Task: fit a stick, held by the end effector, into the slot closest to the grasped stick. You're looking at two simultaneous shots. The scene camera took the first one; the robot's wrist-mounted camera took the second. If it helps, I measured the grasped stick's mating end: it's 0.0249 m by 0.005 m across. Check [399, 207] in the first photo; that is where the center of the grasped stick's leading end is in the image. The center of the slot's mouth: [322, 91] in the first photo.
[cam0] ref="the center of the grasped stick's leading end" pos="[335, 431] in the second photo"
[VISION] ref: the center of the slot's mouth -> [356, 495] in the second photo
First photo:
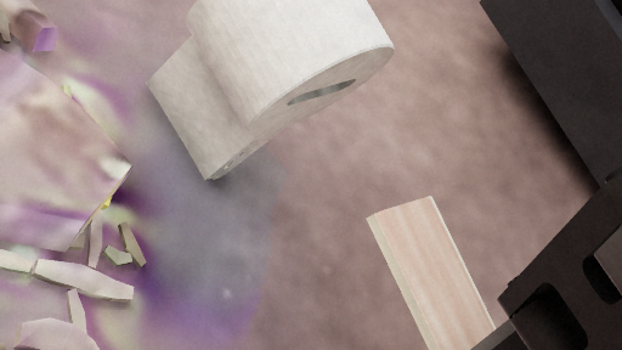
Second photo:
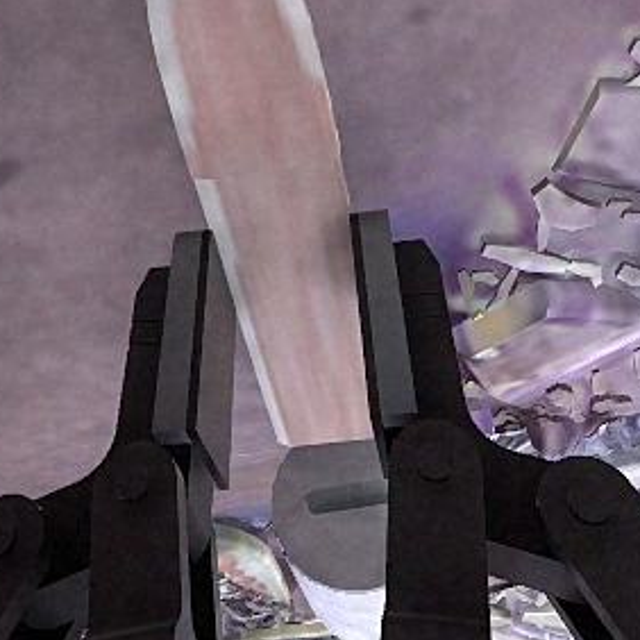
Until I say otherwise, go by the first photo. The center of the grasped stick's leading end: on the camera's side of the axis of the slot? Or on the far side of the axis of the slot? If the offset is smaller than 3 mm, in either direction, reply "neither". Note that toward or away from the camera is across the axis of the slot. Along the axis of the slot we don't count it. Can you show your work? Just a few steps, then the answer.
The first photo: leading end at [399, 207], slot at [322, 91]
The second photo: leading end at [335, 431], slot at [356, 495]
Let g be the gap along the axis, d the offset away from the first photo's camera, and s the offset to the right in the first photo
s ≈ 2.2 mm
In the first photo it looks 34.1 mm out along the axis: 0.98 g + 0.2 d = 34.1
In the second photo it looks 0.7 mm across the axis (right is positive): -0.62 d - 0.79 s = 0.7
Solving: g = 35.6 mm, d = -3.9 mm
Answer: Camera's side
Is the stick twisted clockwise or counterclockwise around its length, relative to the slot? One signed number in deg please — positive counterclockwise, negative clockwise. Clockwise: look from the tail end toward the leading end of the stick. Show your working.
Across its leading end, its midline runs from [392, 211] to [406, 202]
Matched to the slot, that would run from [392, 211] to [406, 203]
So it's rolled about 2° clockwise
Answer: -2
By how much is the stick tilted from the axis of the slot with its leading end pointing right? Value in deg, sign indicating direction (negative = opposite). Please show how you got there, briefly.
Leading end at [399, 207]
30 mm back along its center line: [452, 317]
If it were straight, that would be at [461, 312]
The difference has a component of 9.8 px left
At about 4.11 px/mm, that's 9.8 / 4.11 = 2.4 mm
Its tail end leans asin(2.4 / 30) = 5° that way, so its leading end points right
Answer: 5
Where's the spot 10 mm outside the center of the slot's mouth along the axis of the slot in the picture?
[341, 125]
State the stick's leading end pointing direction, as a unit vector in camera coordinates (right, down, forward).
[-0.42, -0.89, 0.16]
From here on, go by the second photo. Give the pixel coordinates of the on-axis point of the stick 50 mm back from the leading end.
[293, 266]
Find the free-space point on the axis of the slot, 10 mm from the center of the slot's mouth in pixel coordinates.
[348, 474]
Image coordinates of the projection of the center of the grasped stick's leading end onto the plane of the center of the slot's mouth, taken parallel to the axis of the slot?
[365, 512]
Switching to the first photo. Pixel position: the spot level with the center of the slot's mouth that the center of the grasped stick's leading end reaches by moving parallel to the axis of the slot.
[328, 84]
